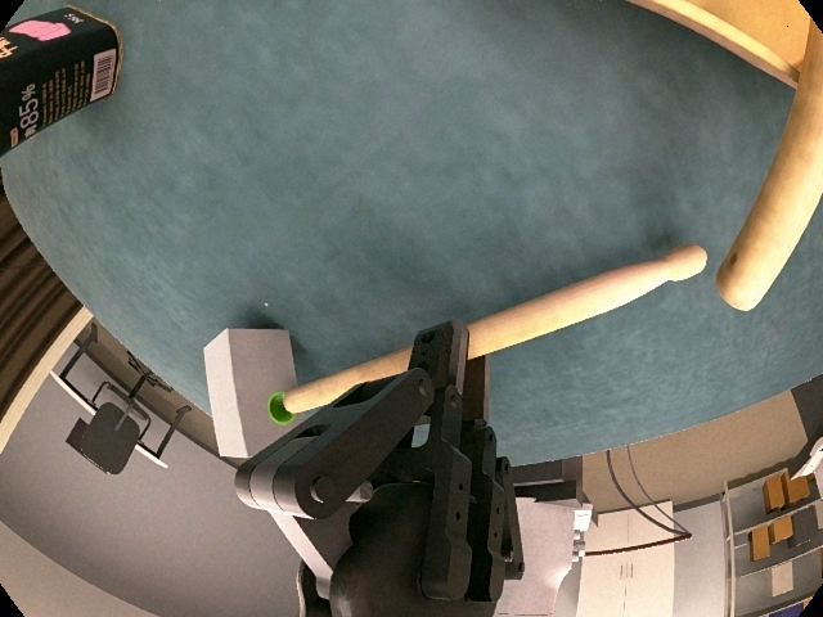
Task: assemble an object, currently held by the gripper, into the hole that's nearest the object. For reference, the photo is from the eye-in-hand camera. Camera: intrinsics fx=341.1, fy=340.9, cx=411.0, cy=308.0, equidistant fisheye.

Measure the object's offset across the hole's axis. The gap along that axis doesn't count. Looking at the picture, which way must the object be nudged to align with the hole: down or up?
Down

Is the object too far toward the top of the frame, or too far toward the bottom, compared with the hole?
Too far toward the top

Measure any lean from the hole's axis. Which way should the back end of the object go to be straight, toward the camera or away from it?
Toward the camera, by 8°.

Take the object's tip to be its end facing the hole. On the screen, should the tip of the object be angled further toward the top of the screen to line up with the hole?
Yes

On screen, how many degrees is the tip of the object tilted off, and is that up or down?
2°, down

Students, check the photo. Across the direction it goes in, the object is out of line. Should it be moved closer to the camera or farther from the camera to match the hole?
Closer

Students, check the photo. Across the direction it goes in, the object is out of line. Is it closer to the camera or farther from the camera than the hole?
Farther
